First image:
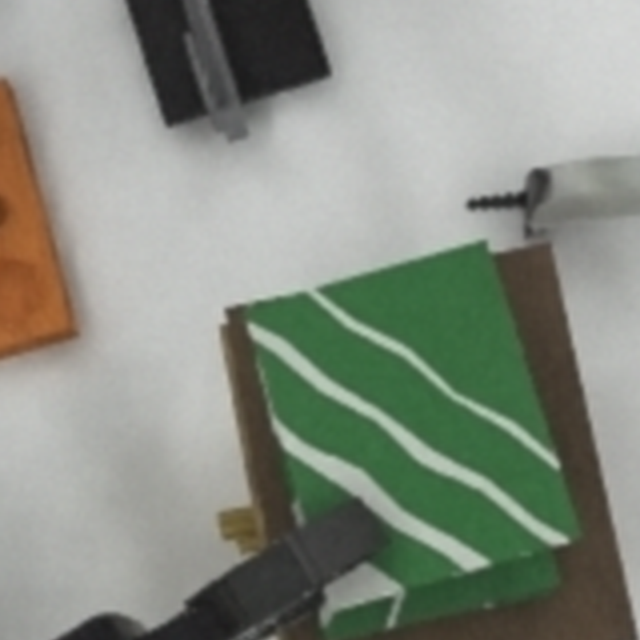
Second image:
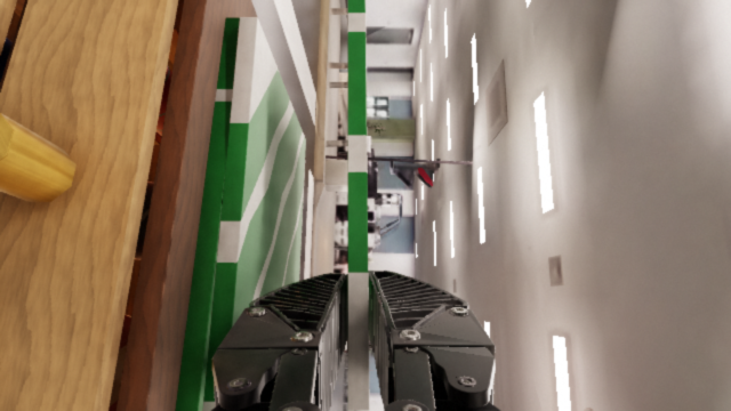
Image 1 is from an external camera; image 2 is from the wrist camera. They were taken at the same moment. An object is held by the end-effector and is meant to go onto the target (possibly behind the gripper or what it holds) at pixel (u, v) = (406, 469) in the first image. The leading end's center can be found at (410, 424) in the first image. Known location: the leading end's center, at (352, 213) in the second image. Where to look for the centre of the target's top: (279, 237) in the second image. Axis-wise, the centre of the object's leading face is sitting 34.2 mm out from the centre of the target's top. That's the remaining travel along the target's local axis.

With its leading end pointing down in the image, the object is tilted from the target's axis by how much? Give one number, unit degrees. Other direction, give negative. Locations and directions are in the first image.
1

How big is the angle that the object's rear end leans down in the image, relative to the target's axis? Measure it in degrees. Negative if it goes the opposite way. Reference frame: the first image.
-1

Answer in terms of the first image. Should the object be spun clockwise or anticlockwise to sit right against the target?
clockwise

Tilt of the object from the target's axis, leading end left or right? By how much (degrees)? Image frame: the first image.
left, 1°

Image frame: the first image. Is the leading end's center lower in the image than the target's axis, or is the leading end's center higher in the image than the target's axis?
higher

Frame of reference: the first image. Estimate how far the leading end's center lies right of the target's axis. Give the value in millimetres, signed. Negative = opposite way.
2
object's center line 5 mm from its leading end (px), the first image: (410, 421)
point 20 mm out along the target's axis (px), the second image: (321, 237)
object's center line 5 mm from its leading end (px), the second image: (362, 213)
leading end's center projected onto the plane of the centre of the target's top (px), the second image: (283, 213)
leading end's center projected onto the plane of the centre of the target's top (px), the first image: (410, 442)
